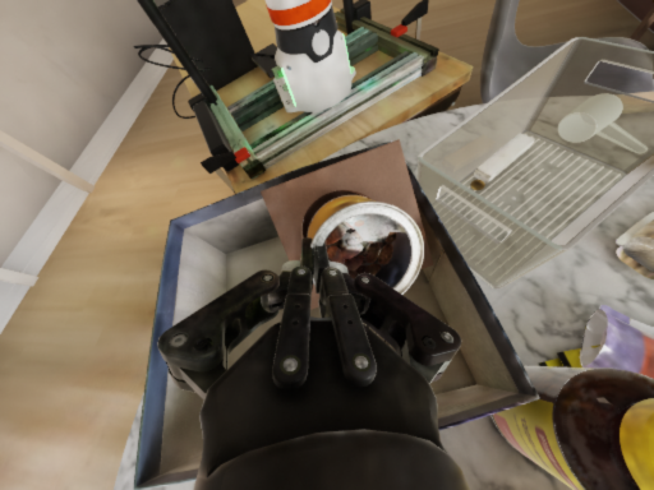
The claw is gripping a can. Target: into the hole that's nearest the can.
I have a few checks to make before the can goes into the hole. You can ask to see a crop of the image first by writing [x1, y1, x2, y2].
[270, 170, 450, 350]
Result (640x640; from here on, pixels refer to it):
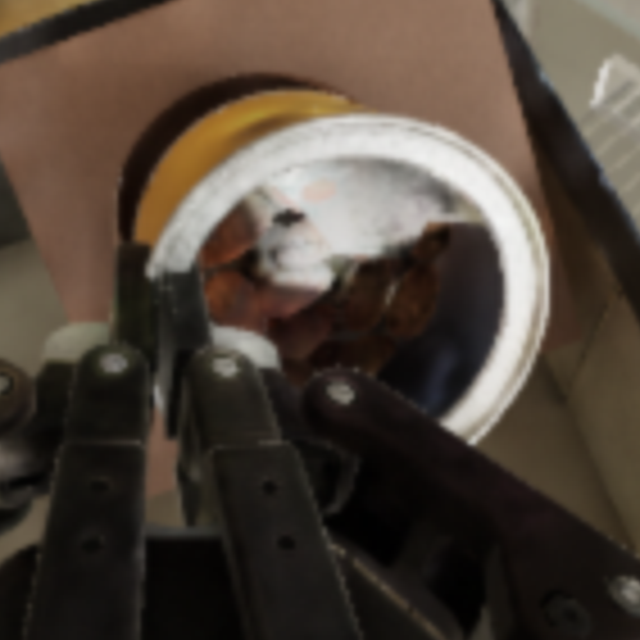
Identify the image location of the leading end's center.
(286, 243)
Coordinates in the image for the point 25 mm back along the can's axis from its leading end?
(310, 272)
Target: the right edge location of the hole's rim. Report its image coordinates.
(415, 225)
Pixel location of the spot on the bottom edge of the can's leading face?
(279, 382)
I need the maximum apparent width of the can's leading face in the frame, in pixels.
308
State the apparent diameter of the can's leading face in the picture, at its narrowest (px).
283
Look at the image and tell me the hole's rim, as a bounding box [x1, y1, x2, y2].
[113, 73, 415, 370]
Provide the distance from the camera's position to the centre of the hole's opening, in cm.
23.3 cm
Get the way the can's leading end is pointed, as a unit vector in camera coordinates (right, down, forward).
[-0.14, -0.31, 0.94]
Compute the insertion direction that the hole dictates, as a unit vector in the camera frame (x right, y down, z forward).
[-0.06, -0.21, 0.98]
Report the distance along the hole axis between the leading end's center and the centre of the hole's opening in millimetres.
Hard to tell when looking along the axis: probably 0 to 24 mm. A look from the side would settle it.
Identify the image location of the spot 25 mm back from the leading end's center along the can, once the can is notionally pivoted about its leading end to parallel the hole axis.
(302, 262)
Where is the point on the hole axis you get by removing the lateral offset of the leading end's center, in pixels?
(268, 230)
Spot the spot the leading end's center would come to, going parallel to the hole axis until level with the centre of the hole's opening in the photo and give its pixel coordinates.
(283, 239)
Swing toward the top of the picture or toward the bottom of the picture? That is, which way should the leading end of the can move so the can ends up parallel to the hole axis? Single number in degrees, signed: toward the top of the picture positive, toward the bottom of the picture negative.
-6
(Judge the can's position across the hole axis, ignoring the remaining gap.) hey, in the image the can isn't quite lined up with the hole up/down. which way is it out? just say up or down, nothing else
down
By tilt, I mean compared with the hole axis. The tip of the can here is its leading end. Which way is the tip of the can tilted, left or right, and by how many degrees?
Left, 5 degrees
